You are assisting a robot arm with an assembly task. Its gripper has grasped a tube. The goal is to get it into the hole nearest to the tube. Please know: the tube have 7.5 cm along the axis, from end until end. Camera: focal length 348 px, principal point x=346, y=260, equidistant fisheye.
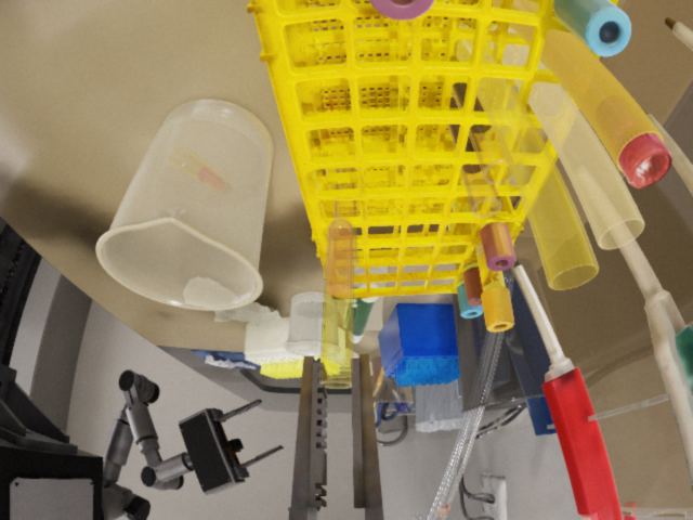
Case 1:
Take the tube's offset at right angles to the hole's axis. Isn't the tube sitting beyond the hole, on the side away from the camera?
Yes

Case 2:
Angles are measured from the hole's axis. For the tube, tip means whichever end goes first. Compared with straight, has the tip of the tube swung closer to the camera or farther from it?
farther
